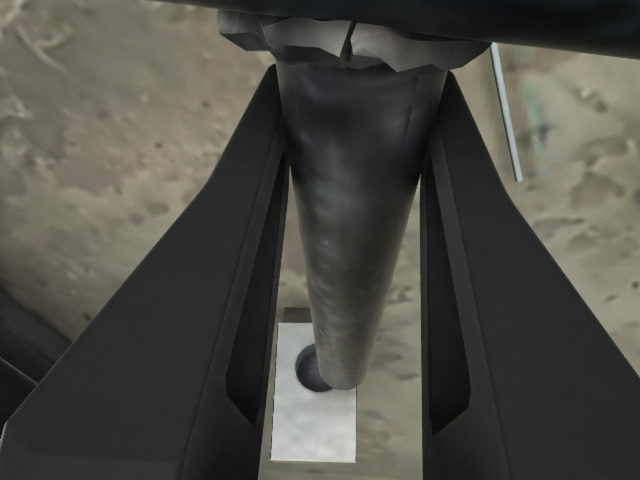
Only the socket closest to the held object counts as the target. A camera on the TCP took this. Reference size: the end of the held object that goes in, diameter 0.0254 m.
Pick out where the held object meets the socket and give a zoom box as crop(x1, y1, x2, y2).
crop(240, 280, 430, 470)
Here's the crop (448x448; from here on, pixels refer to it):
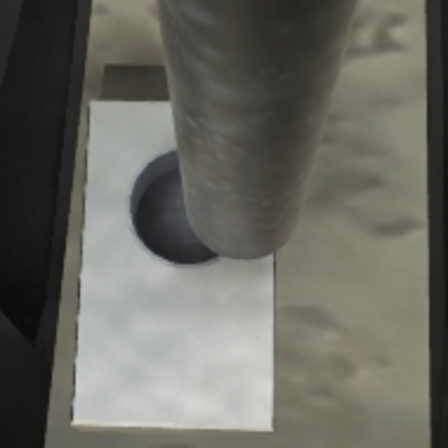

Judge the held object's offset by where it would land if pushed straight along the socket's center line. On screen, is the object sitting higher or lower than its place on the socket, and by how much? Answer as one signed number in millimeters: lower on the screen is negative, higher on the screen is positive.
-1.8 mm

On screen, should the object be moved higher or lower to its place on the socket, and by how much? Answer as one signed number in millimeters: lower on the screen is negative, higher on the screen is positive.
+1.8 mm

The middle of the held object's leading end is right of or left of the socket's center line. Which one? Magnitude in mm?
12.3 mm right

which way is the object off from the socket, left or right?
right

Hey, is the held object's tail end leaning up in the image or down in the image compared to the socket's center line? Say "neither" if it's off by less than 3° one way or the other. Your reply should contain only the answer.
neither

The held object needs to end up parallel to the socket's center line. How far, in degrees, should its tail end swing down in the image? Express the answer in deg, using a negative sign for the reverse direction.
-1

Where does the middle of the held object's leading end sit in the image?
(244, 201)

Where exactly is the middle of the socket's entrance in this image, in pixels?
(188, 205)

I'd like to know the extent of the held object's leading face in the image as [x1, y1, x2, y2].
[185, 143, 302, 260]

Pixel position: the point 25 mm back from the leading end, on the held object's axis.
(246, 178)

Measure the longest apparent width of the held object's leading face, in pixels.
118

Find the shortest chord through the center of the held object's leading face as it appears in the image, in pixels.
116

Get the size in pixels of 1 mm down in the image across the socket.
4.5

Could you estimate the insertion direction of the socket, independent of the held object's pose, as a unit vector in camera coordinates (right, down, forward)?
[0.02, 0.37, 0.93]

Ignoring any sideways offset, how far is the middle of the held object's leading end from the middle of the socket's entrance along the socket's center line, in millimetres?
Can't tell exactly when looking along the axis: roughly 0 to 26 mm. A side view would settle it.

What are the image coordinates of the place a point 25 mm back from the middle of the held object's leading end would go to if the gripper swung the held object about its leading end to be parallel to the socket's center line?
(245, 176)

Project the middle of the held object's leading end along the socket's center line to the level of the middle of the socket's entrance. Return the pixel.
(243, 213)
